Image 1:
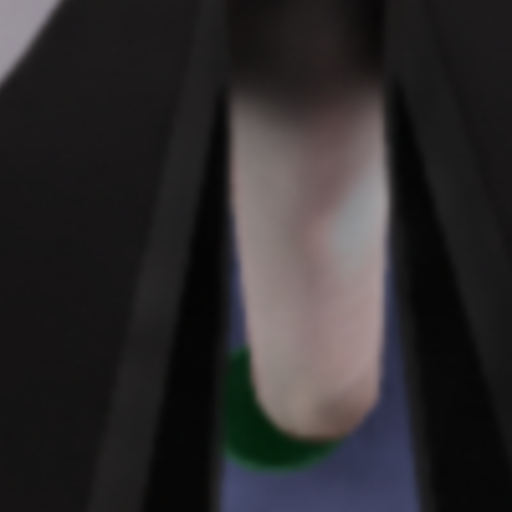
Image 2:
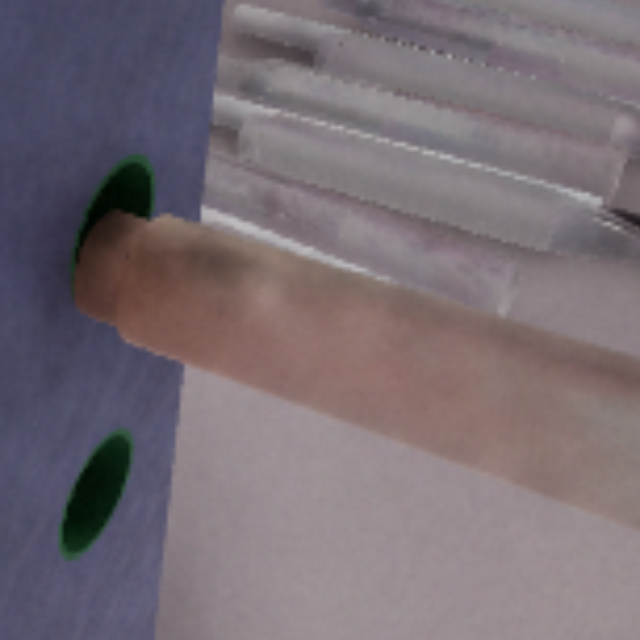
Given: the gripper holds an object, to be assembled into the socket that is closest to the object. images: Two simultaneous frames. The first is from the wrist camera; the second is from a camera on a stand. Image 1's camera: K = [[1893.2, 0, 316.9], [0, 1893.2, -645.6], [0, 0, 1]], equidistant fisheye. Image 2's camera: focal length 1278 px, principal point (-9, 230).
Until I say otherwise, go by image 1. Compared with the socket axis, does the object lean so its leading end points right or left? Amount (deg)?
0 degrees
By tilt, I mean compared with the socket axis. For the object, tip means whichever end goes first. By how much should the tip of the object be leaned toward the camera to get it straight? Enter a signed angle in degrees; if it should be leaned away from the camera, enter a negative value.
4°
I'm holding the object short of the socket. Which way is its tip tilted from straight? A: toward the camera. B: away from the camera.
B
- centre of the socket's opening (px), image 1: (277, 404)
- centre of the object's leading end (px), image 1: (317, 397)
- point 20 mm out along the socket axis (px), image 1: (268, 306)
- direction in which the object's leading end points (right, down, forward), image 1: [0.01, 0.79, 0.61]
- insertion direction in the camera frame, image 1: [0.02, 0.83, 0.55]
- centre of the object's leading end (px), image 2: (103, 263)
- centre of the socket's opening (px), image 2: (114, 232)
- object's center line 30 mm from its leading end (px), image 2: (464, 385)
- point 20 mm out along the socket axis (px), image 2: (335, 316)
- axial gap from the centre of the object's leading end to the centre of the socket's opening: 1 mm
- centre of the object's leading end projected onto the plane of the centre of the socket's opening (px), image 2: (91, 258)
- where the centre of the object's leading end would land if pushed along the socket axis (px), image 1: (317, 402)
